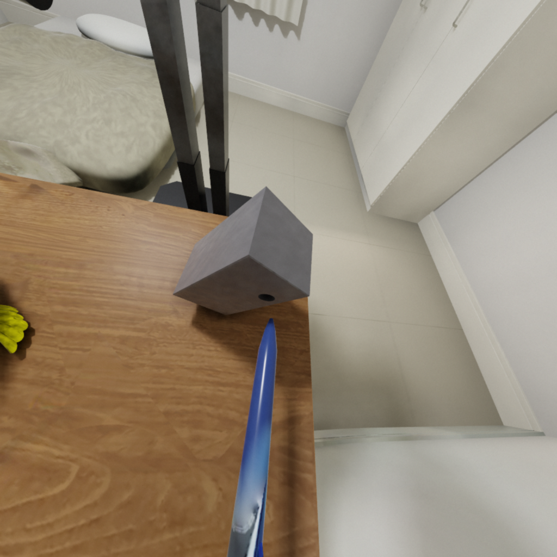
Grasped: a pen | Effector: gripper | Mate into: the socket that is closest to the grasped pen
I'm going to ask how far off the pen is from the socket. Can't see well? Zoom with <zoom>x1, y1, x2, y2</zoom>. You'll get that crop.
<zoom>200, 290, 330, 420</zoom>
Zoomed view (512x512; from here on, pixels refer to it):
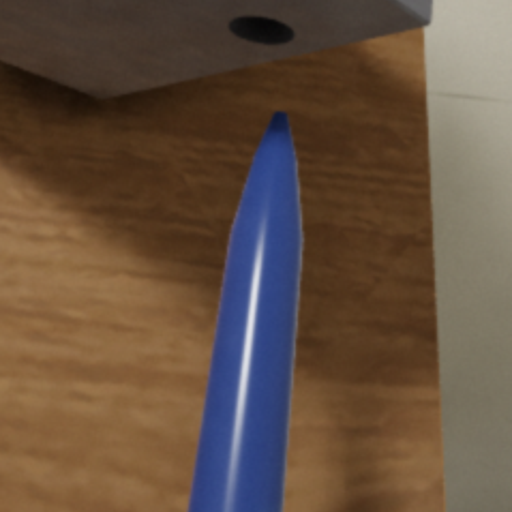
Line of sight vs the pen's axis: 62°
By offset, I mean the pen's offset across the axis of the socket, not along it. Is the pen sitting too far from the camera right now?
No
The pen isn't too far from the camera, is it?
No, it isn't.
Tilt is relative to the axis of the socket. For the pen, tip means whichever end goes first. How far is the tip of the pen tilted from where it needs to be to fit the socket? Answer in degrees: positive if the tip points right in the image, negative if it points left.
-2°
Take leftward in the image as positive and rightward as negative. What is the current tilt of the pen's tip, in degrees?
2°
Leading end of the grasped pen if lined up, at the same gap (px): (246, 115)
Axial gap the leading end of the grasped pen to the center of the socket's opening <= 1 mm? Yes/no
No
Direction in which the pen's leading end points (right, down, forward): [0.08, -0.76, 0.65]
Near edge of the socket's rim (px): (263, 17)
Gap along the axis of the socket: 16.0 mm
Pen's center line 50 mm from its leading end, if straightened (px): (226, 467)
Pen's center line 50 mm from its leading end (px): (240, 469)
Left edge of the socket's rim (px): (228, 25)
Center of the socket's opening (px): (261, 30)
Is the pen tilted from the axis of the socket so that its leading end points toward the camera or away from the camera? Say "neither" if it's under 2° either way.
Away
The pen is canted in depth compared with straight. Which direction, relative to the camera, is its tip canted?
Away from the camera
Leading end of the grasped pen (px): (280, 114)
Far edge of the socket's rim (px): (260, 43)
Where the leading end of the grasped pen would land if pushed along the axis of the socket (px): (293, 29)
